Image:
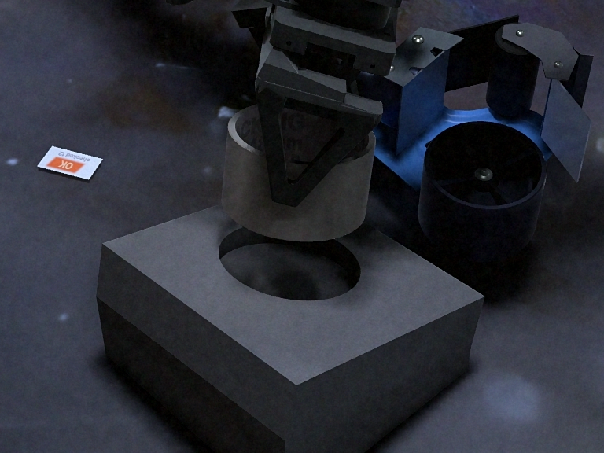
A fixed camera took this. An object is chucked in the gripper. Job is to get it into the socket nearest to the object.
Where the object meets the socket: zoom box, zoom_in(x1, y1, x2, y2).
zoom_in(150, 100, 460, 410)
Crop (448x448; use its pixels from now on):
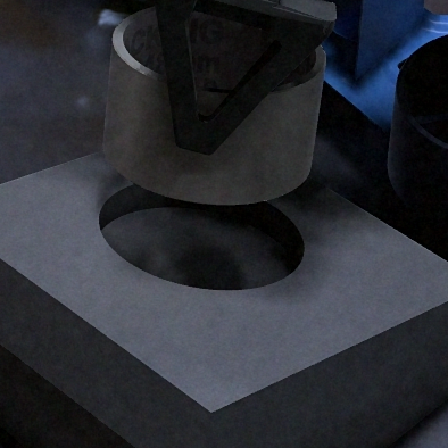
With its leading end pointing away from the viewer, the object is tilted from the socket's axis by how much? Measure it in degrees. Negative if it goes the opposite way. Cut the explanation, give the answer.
-1
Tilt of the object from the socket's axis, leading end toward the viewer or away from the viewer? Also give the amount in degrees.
Toward, 1 degree
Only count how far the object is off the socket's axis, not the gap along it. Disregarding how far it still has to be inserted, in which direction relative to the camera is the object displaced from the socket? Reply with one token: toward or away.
away
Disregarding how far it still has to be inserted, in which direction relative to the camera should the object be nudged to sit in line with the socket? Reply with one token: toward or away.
toward
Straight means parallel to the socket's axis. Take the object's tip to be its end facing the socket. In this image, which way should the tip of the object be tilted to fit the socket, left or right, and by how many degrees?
Left, 3 degrees
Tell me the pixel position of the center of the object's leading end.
(207, 153)
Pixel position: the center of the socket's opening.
(202, 232)
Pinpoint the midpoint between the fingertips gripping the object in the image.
(197, 104)
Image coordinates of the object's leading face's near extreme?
(197, 203)
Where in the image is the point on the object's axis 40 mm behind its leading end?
(217, 64)
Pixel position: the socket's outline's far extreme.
(211, 182)
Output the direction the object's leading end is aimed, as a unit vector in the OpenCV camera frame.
[-0.11, 0.87, 0.48]
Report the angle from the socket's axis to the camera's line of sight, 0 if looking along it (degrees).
59 degrees
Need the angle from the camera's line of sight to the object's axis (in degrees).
62 degrees
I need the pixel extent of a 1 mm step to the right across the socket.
2.4
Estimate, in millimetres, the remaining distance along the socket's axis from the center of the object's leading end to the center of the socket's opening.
33.9 mm
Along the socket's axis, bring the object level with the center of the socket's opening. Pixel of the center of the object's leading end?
(193, 225)
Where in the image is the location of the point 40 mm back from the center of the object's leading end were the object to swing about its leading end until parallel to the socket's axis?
(223, 66)
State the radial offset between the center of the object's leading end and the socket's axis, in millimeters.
5.9 mm
